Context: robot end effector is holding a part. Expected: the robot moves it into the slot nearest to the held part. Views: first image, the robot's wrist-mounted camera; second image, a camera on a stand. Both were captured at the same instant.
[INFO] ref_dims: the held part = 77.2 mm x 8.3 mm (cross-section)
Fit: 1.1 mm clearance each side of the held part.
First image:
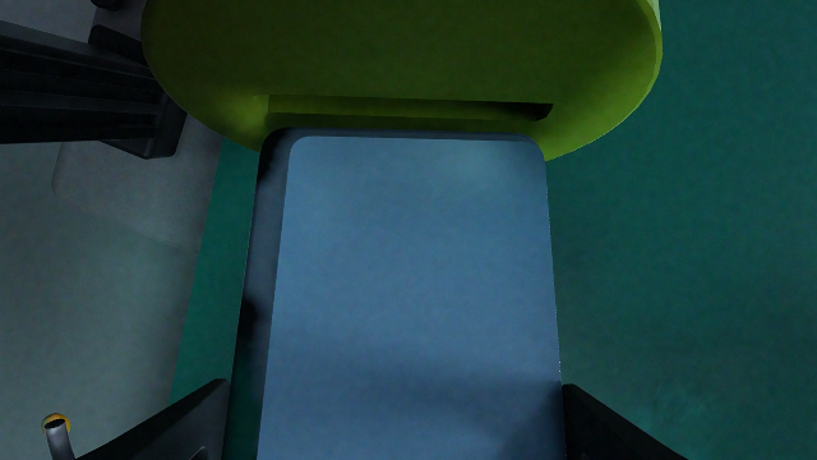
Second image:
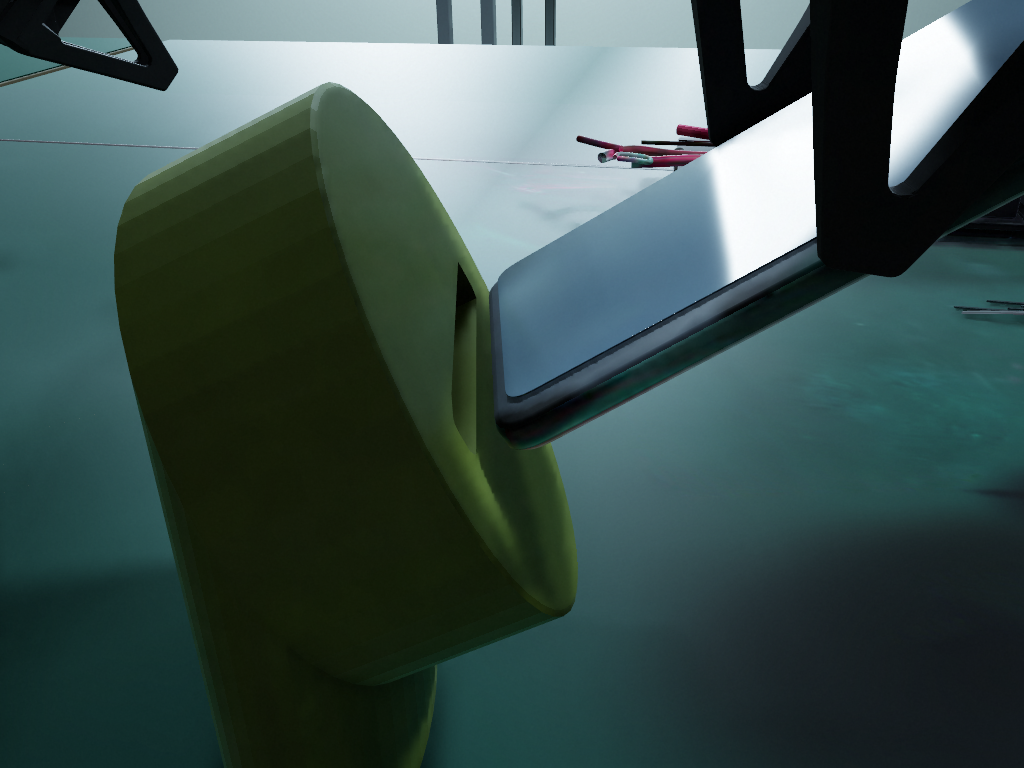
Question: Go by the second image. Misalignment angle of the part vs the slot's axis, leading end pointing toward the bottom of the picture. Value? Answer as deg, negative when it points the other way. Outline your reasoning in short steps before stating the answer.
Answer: Leading end at [495, 361]
50 mm back along its center line: [695, 250]
If it were straight, that would be at [704, 269]
The difference has a component of 20.3 px toward the top of the picture
At about 4.66 px/mm, that's 20.3 / 4.66 = 4.4 mm
Its rear end leans asin(4.4 / 50) = 5° that way, so its leading end points toward the bottom of the picture
So: 5

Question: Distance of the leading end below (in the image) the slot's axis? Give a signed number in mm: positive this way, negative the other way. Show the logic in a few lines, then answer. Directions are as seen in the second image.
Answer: Leading end at [495, 361], slot at [465, 345]
Gap along the axis ≈ 4.3 mm
Pushed straight in, it lands at [478, 368]
Its miss has a component of 26.7 px toward the bottom of the picture
Scale that way ≈ 4.46 px/mm
Offset = 26.7 / 4.46 = 6.0 mm
So: 6.0

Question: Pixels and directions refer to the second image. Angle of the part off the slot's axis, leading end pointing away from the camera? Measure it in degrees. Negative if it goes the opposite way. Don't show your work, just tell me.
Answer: 2

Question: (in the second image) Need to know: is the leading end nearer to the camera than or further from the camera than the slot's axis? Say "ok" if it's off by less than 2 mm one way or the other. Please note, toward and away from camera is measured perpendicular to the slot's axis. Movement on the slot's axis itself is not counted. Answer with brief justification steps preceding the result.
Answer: The second image: leading end at [495, 361], slot at [465, 345]
The first image: leading end at [402, 133], slot at [402, 107]
Let g be the gap along the axis, d the offset away from the second image's camera, and s the offset downward in the second image
s ≈ 6.0 mm
In the second image it looks 4.8 mm out along the axis: 0.98 g + 0.21 d = 4.8
In the first image it looks 0.2 mm across the axis (right is positive): 0.92 d - 0.4 s = 0.2
Solving: g = 4.3 mm, d = 2.8 mm
So: further

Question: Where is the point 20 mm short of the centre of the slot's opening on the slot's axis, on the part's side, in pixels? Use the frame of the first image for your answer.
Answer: [399, 178]

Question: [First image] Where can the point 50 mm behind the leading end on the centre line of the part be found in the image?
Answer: [397, 311]

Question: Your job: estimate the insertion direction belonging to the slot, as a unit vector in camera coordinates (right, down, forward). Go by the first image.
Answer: [0.03, -0.98, 0.22]

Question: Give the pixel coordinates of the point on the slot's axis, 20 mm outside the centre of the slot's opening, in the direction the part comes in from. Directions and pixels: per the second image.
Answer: [547, 308]

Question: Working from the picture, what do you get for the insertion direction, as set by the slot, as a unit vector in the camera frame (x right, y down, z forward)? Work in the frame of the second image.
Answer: [-0.90, 0.39, 0.18]

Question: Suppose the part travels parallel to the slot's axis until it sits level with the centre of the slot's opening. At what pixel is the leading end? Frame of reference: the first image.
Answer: [402, 118]
